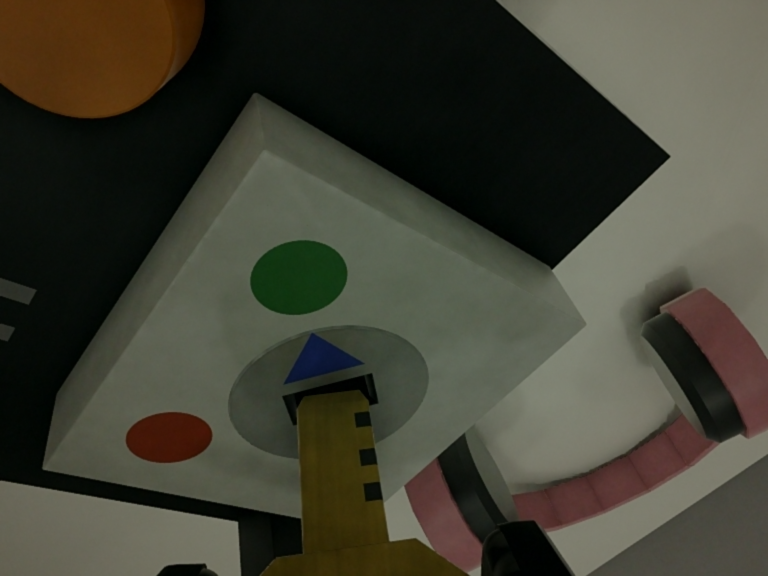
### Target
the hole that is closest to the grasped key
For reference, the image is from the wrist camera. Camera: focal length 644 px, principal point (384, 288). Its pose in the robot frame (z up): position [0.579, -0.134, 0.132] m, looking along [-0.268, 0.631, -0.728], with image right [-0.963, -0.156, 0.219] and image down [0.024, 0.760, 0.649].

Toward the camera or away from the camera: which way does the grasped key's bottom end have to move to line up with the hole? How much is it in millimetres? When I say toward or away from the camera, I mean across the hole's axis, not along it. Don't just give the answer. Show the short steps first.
Leading end at (331, 396), hole at (331, 399)
Gap along the axis ≈ 1.4 mm
Pushed straight in, it lands at (330, 388)
Its miss has a component of 11.1 px toward the camera
Scale that way ≈ 4.32 px/mm
Offset = 11.1 / 4.32 = 2.6 mm
=> Away, 2.6 mm
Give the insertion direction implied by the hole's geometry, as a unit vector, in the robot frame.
[0.00, 0.00, -1.00]
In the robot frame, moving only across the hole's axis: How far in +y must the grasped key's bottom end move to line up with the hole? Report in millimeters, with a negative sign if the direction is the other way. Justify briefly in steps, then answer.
Move right ≈ -0.1 mm, along [-0.97, -0.23, 0.00]
Move away from the camera ≈ 2.6 mm, along [-0.23, 0.97, 0.00]
y: -0.1 × -0.23 + 2.6 × 0.97 = 2.5 mm
=> 2.5
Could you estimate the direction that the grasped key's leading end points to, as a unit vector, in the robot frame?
[-0.09, 0.00, -1.00]
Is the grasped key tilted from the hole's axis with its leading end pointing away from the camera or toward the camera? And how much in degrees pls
Away, 1°
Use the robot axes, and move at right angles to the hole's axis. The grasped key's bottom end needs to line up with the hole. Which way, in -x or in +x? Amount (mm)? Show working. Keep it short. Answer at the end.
Move right ≈ -0.1 mm, along [-0.97, -0.23, 0.00]
Move away from the camera ≈ 2.6 mm, along [-0.23, 0.97, 0.00]
x: -0.1 × -0.97 + 2.6 × -0.23 = -0.5 mm
=> -x, 0.5 mm
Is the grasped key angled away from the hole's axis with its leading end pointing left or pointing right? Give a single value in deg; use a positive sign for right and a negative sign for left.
5
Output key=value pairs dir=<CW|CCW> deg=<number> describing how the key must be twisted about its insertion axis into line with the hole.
dir=CCW deg=6
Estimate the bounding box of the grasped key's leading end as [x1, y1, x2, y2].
[299, 385, 363, 406]
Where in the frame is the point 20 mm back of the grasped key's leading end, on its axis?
(344, 524)
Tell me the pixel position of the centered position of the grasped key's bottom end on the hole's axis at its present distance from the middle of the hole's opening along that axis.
(333, 407)
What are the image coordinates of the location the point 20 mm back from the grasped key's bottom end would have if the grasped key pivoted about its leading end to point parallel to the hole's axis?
(358, 523)
